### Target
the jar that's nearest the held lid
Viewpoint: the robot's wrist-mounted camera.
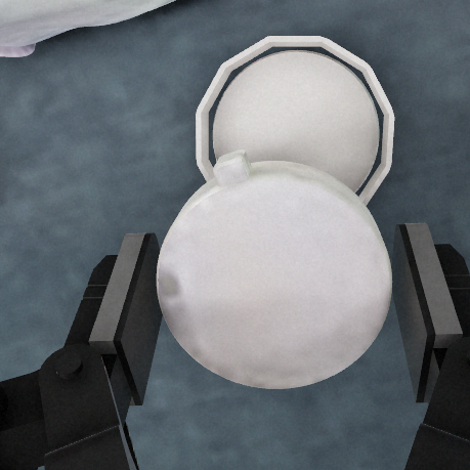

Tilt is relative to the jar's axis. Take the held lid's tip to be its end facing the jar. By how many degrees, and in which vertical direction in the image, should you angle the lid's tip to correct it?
8° down
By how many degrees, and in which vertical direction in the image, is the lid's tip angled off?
8° up
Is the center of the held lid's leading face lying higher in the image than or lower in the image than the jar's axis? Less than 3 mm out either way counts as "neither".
lower
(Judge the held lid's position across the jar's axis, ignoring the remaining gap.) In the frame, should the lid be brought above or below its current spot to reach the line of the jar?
Above
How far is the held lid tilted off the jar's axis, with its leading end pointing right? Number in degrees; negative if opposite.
-2
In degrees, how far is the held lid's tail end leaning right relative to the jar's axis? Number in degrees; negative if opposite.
2
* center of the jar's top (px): (292, 139)
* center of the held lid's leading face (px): (274, 266)
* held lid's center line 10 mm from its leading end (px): (272, 284)
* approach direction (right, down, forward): [0.11, -0.20, 0.97]
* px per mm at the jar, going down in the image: 4.0
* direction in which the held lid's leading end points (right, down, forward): [0.07, -0.35, 0.94]
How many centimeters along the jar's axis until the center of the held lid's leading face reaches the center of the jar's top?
Unclear from nearly end-on: probably 0.50 to 2.10 cm. A look from the side would settle it.
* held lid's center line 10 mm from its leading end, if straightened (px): (271, 278)
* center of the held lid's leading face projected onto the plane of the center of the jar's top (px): (277, 254)
